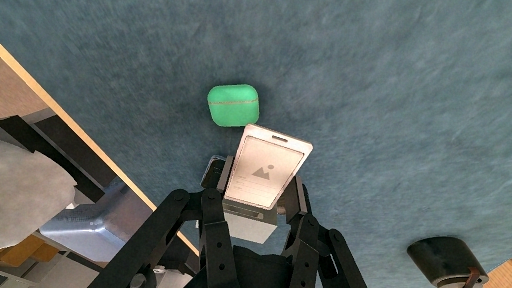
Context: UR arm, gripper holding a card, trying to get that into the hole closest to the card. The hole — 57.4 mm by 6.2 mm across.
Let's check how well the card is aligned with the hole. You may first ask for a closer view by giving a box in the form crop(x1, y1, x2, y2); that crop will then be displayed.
crop(170, 120, 310, 260)
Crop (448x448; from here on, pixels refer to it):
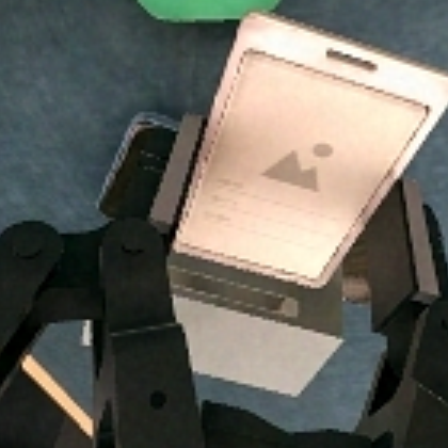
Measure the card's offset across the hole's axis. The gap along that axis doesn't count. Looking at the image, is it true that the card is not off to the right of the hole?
No
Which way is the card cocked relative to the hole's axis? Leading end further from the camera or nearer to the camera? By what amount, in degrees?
1 degree nearer
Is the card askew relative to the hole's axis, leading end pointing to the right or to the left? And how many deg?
0 degrees
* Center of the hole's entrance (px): [210, 286]
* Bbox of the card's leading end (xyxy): [167, 238, 319, 289]
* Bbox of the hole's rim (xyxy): [130, 258, 286, 314]
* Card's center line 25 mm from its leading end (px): [268, 219]
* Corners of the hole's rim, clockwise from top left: [135, 258], [286, 298], [285, 314], [130, 273]
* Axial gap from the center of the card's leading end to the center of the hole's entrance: 0.018 m
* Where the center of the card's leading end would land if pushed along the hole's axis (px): [231, 292]
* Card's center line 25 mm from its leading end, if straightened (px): [267, 220]
